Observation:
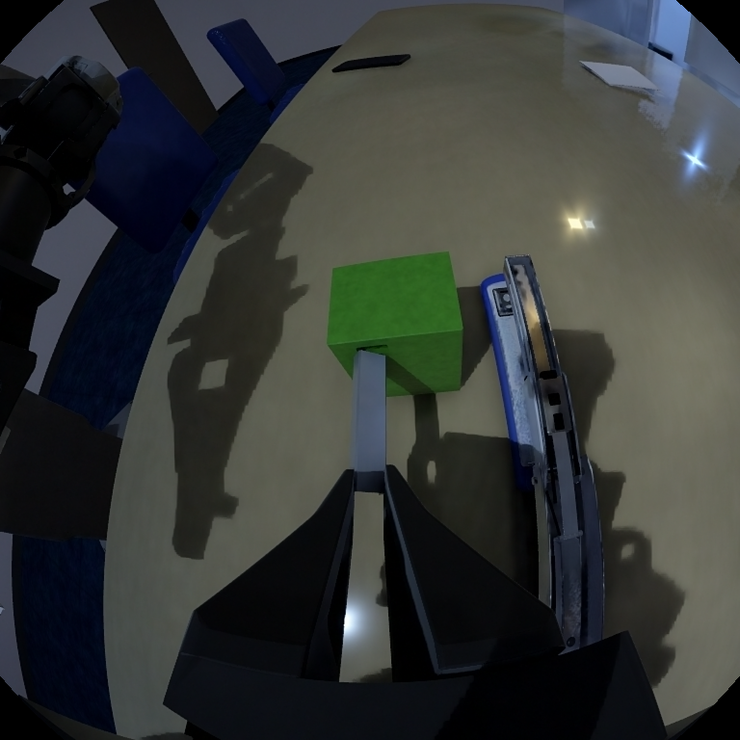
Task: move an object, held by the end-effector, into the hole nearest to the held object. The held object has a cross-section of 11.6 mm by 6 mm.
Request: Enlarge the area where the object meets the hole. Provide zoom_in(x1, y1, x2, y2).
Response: zoom_in(280, 300, 450, 470)
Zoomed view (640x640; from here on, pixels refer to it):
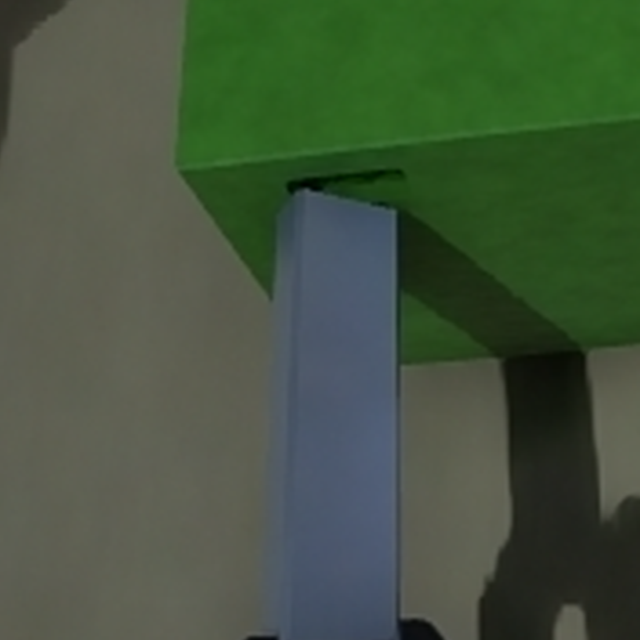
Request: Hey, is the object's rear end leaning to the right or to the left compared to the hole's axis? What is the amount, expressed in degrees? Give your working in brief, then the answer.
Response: Leading end at [339, 213]
30 mm back along its center line: [334, 486]
If it were straight, that would be at [340, 491]
The difference has a component of 5.5 px to the left
At about 10.53 px/mm, that's 5.5 / 10.53 = 0.5 mm
Its rear end leans asin(0.5 / 30) = 1° that way, so its leading end points to the right
Answer: left, 1 deg
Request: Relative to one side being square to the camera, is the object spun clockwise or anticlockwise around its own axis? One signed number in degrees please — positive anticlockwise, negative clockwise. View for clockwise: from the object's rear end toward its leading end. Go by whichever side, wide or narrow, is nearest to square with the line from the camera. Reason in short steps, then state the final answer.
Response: Across its leading end, its midline runs from [287, 201] to [389, 224]
Square to the camera, that would run from [284, 212] to [394, 214]
So it's rolled about 22° clockwise
Answer: -22
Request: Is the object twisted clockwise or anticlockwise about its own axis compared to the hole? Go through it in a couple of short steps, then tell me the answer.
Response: Across its leading end, its midline runs from [287, 201] to [389, 224]
Matched to the hole, that would run from [286, 218] to [394, 207]
So it's rolled about 36° clockwise
Answer: clockwise
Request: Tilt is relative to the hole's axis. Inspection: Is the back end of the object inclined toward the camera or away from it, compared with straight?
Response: The back end is inclined 3° toward the camera.
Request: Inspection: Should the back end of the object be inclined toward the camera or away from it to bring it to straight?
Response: The back end should be inclined 3° away from the camera.
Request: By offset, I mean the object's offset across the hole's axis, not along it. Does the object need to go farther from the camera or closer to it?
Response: Closer to the camera, by 3.0 mm.
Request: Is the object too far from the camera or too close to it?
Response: Too far from the camera, by 3.0 mm.
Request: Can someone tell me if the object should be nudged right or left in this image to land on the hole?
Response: It should be nudged right.
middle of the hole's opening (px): [349, 189]
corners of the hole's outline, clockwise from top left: [282, 181], [402, 167], [413, 198], [299, 210]
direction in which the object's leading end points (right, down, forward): [0.02, -0.88, 0.47]
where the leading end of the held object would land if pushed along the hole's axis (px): [339, 203]
